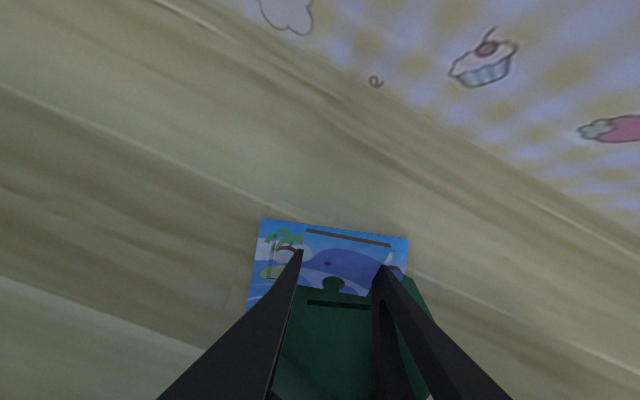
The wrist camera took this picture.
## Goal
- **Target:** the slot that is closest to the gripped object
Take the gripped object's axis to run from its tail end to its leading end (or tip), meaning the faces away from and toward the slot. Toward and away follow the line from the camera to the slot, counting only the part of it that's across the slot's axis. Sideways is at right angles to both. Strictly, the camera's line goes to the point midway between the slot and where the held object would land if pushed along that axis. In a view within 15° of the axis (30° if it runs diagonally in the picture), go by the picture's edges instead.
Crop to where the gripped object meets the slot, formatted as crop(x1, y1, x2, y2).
crop(170, 50, 520, 400)
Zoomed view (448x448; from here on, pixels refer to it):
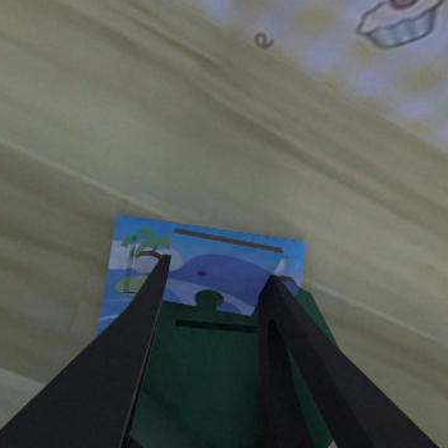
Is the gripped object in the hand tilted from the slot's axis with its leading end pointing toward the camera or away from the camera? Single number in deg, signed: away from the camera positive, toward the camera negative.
4
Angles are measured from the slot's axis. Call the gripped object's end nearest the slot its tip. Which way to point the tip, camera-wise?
Toward the camera.
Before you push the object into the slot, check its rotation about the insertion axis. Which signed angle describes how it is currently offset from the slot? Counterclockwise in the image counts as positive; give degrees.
-6°
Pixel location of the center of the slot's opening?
(246, 329)
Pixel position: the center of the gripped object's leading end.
(205, 305)
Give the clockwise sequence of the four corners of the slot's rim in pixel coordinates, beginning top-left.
(175, 319), (310, 331), (313, 338), (175, 326)
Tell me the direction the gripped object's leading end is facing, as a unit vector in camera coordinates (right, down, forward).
[-0.18, 0.81, 0.55]
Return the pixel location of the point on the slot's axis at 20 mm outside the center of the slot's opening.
(260, 301)
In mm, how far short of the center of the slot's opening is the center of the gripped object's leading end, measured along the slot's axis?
11.0 mm
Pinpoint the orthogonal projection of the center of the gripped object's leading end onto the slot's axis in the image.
(254, 314)
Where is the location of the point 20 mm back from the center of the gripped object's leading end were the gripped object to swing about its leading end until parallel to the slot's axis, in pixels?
(217, 273)
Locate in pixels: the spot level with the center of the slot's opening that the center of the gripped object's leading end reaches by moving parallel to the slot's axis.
(200, 320)
